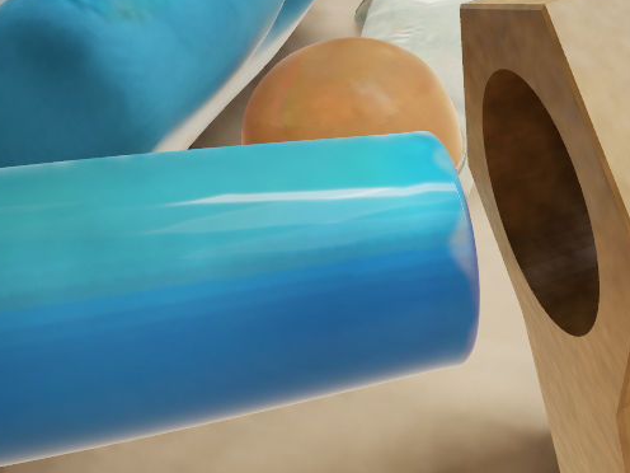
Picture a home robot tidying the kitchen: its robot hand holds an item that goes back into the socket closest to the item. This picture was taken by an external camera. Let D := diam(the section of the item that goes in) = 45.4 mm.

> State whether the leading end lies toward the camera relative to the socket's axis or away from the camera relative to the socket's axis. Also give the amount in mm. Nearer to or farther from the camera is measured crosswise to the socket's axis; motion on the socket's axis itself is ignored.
away, 7.3 mm

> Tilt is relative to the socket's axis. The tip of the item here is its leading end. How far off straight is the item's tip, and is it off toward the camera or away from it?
5°, away from the camera

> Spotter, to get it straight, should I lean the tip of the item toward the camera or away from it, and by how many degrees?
Toward the camera, 5°

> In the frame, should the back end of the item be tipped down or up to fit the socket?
down

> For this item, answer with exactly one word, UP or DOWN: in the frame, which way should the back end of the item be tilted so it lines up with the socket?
DOWN

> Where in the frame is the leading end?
(443, 248)

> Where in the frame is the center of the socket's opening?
(534, 205)

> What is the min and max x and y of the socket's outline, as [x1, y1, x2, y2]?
[482, 68, 598, 336]

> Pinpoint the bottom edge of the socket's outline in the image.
(575, 336)

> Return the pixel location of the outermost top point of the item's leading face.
(424, 132)

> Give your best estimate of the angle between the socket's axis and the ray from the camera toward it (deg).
73 degrees

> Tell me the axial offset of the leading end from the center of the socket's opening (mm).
16.7 mm

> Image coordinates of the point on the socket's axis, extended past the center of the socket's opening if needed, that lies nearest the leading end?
(446, 234)

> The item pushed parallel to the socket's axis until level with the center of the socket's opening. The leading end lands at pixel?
(526, 221)
